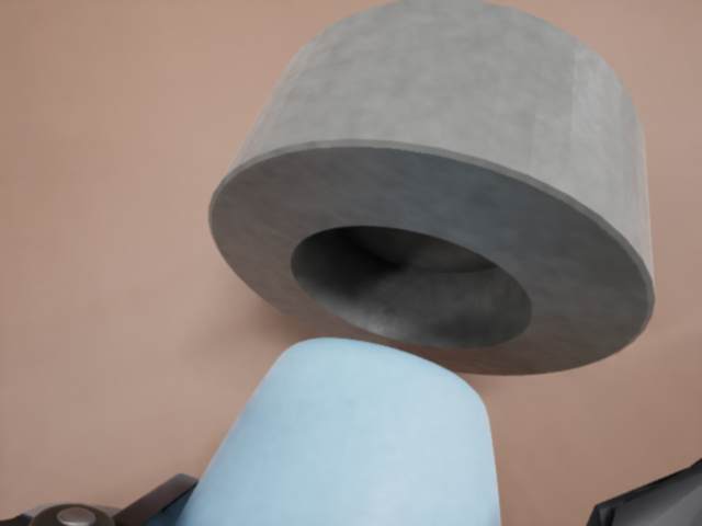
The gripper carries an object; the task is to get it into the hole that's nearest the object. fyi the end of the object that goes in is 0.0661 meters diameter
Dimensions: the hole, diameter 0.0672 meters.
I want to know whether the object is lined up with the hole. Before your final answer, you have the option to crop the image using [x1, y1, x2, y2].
[250, 96, 680, 526]
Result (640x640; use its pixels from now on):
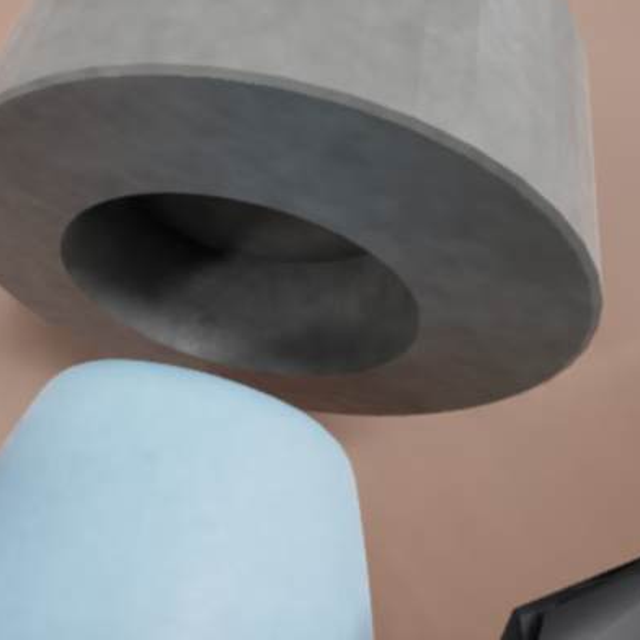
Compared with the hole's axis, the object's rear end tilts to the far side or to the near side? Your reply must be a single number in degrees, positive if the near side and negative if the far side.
1
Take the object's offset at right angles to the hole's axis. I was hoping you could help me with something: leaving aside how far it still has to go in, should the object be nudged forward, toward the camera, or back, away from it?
forward
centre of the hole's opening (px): (228, 301)
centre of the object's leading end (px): (198, 412)
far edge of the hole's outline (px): (212, 361)
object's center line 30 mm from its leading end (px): (152, 595)
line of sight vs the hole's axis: 64°
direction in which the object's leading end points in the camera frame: [0.28, -0.83, 0.48]
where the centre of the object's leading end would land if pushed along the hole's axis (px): (224, 310)
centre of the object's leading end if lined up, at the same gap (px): (201, 406)
